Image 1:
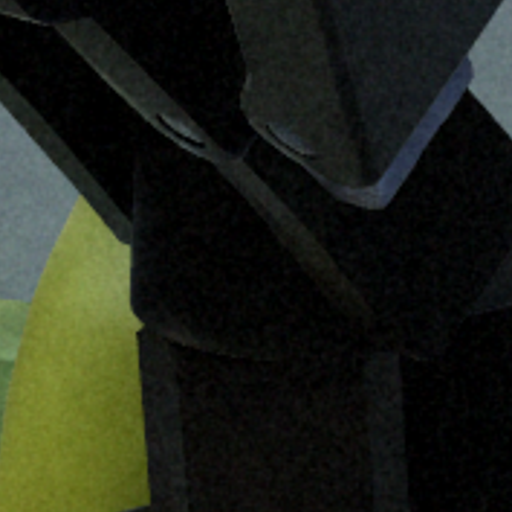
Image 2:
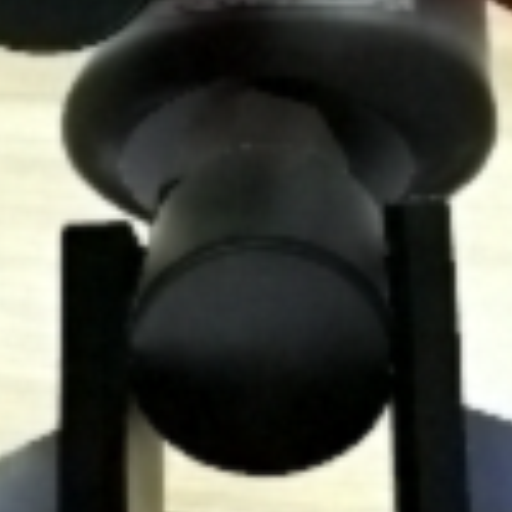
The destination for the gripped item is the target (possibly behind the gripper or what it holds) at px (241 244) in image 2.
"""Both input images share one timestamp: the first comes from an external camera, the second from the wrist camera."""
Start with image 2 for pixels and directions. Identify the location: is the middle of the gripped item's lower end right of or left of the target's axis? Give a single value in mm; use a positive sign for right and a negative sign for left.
3.8

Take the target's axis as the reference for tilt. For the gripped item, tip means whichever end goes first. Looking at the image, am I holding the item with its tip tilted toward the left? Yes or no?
Yes

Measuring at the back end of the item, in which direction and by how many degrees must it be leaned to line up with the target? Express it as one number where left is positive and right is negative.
+4°

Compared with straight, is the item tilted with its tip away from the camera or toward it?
It's tilted with its tip away from the camera.

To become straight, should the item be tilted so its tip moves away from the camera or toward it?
It should be tilted so its tip moves toward the camera.
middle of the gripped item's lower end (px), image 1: (286, 309)
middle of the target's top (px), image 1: (267, 321)
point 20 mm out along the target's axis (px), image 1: (252, 124)
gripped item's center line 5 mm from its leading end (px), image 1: (288, 260)
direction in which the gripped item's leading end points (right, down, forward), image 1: [-0.04, 0.94, 0.33]
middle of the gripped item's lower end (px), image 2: (268, 257)
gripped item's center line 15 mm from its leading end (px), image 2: (264, 313)
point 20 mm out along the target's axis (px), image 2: (215, 328)
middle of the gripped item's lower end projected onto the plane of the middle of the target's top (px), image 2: (270, 249)
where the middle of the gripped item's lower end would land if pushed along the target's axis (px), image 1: (287, 331)
